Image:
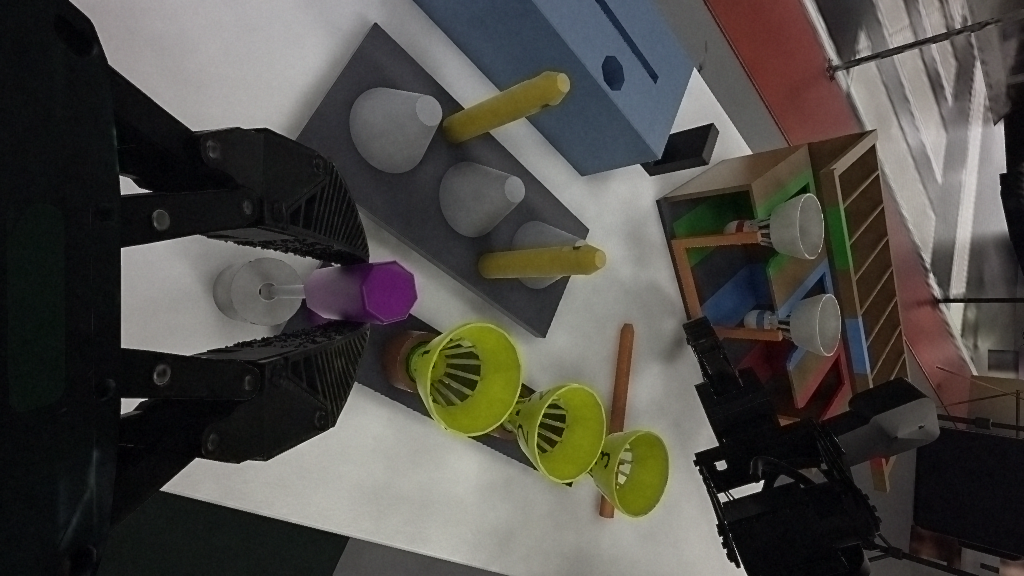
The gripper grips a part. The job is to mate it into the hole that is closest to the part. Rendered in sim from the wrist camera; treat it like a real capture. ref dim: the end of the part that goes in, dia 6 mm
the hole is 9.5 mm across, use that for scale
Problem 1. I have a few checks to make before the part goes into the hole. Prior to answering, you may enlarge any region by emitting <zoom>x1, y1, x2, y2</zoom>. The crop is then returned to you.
<zoom>230, 240, 330, 340</zoom>
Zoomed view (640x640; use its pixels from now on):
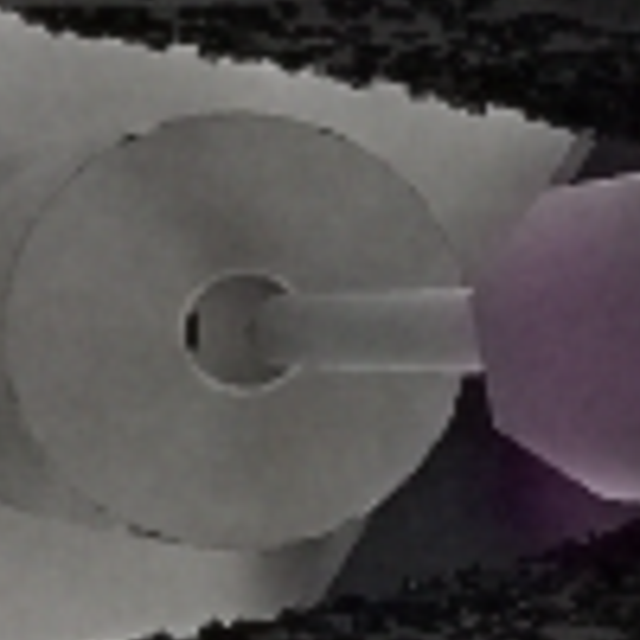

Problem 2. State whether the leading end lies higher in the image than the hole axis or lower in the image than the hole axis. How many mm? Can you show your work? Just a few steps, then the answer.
Leading end at x=279, y=330, hole at x=246, y=331
Gap along the axis ≈ 4.1 mm
Pushed straight in, it lands at x=265, y=330
Its miss has a component of 0.4 px toward the top of the picture
Scale that way ≈ 11.81 px/mm
Offset = 0.4 / 11.81 = 0.0 mm
So: 0.0 mm

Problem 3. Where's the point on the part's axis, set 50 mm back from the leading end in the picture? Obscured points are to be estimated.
x=470, y=331

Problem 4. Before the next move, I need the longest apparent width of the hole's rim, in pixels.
120 px

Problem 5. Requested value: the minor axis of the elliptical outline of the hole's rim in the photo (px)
112 px

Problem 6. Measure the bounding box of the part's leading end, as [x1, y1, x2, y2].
[241, 295, 317, 366]

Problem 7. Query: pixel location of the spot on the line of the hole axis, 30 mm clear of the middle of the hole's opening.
x=354, y=331

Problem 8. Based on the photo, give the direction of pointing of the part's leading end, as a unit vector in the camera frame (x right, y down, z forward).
[-0.63, 0.00, 0.78]

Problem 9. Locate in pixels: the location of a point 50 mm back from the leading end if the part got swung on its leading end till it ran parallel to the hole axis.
x=478, y=331
